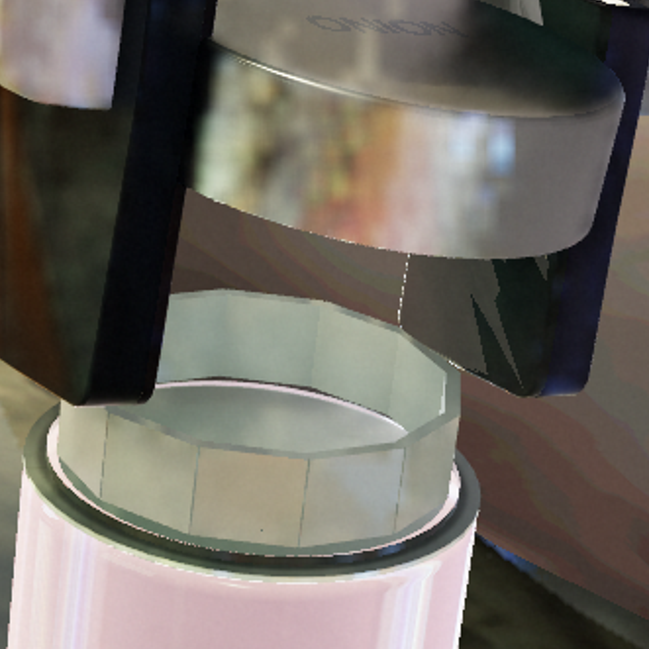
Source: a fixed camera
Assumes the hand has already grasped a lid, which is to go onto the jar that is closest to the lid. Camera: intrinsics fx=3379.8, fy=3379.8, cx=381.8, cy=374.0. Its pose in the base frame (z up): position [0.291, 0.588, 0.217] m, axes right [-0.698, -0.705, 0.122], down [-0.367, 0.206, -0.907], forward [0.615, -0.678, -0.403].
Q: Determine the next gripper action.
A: Tilt the lid's rear end 6 deg left and 4 deg to the near side, pivoting on its leading end. Shift the lid 0.0054 m left and 0.0081 m to the far side. Then slide it straight on.
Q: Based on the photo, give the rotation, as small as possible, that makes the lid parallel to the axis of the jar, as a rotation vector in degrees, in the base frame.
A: [-7, 2, 0]
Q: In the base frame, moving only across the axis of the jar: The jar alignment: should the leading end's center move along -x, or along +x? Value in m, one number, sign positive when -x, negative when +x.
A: -0.0095
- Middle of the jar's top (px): (265, 369)
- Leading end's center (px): (351, 166)
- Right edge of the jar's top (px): (465, 394)
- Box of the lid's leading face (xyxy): [108, 81, 590, 261]
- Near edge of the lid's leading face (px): (346, 243)
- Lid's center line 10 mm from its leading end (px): (376, 59)
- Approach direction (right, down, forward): [-0.12, 0.91, 0.40]
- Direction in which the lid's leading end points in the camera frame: [-0.22, 0.91, 0.34]
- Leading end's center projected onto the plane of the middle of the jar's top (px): (320, 412)
